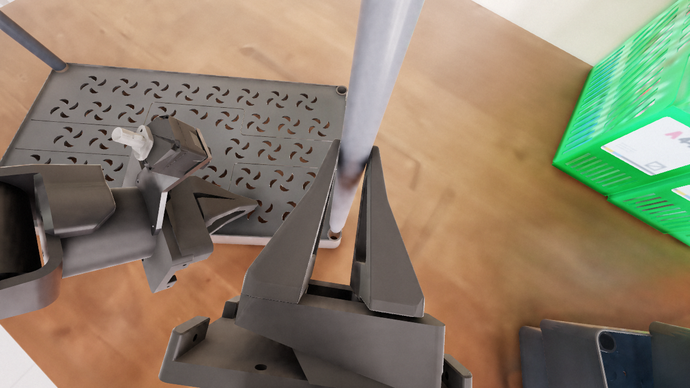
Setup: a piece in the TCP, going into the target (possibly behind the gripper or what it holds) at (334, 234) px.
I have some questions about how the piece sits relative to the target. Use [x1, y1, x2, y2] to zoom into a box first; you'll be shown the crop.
[280, 170, 380, 270]
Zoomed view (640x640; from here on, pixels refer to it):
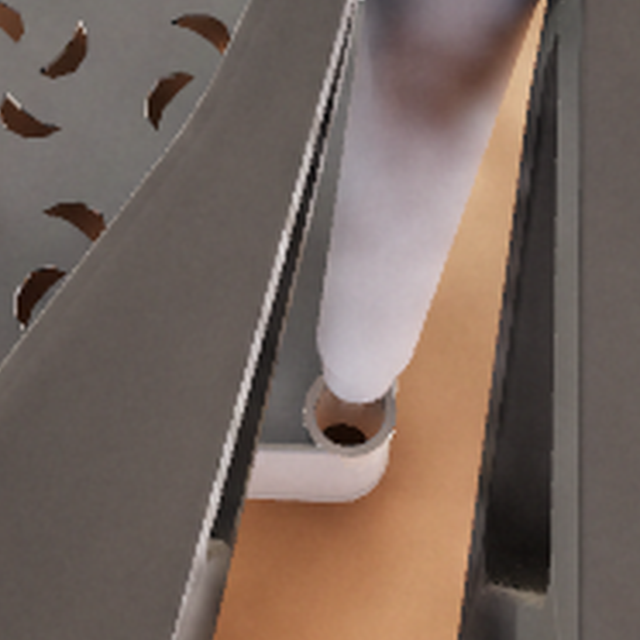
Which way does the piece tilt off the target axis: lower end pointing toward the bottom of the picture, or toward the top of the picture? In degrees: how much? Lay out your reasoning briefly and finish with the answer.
Lower end at [358, 367]
50 mm back along its center line: [381, 273]
If it were straight, that would be at [372, 300]
The difference has a component of 28.1 px toward the top of the picture
At about 6.88 px/mm, that's 28.1 / 6.88 = 4.1 mm
Its upper end leans asin(4.1 / 50) = 5° that way, so its lower end points toward the bottom of the picture
Answer: 5° down
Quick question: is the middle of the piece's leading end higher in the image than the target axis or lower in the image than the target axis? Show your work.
Lower end at [358, 367], target at [350, 410]
Gap along the axis ≈ 12.4 mm
Pushed straight in, it lands at [356, 380]
Its miss has a component of 30.0 px toward the top of the picture
Scale that way ≈ 5.56 px/mm
Offset = 30.0 / 5.56 = 5.4 mm
Answer: Higher
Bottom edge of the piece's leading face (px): [358, 403]
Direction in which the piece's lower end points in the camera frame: [-0.10, 0.40, 0.91]
